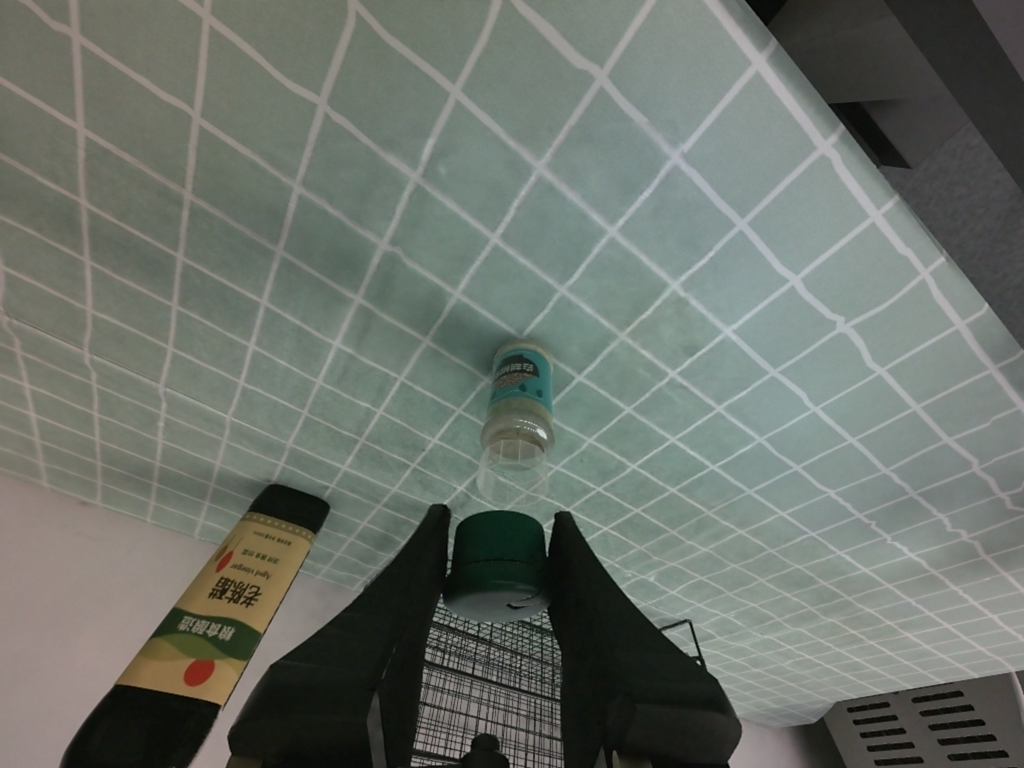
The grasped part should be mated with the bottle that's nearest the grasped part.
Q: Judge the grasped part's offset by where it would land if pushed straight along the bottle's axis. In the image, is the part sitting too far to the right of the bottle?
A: No
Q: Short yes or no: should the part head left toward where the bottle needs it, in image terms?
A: No
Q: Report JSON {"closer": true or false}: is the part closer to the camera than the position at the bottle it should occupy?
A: {"closer": true}
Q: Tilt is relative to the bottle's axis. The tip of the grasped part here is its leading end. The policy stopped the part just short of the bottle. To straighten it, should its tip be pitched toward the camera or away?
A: Its tip should be pitched away from the camera.
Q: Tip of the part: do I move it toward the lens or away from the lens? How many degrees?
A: Away from the lens, 4°
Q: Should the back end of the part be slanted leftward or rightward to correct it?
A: It should be slanted leftward.
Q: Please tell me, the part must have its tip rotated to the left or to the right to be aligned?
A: To the right.
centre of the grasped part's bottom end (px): [500, 533]
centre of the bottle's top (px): [512, 486]
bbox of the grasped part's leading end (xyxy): [455, 509, 544, 552]
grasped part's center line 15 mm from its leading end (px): [499, 575]
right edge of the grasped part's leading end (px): [544, 533]
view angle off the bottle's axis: 53°
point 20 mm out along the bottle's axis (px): [509, 528]
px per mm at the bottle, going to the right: 2.3
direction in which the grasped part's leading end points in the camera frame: [-0.01, -0.65, 0.76]
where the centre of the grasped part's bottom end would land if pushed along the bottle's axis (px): [505, 481]
